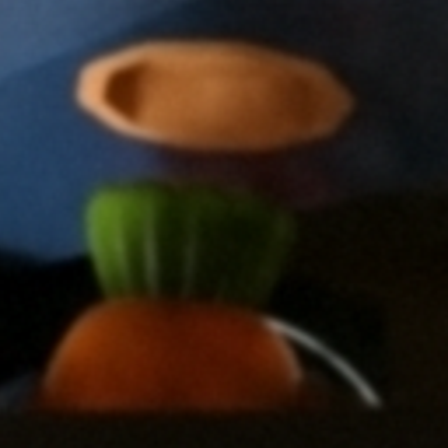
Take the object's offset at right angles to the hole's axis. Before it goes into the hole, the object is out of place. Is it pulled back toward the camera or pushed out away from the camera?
Pushed out

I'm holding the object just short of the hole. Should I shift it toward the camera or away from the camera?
I should shift it toward the camera.

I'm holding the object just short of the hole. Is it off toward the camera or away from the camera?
It's off away from the camera.

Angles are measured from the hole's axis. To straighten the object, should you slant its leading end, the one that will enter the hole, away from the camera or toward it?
away

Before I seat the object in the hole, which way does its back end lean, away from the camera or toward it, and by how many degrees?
Away from the camera, by 5 degrees.

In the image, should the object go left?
No
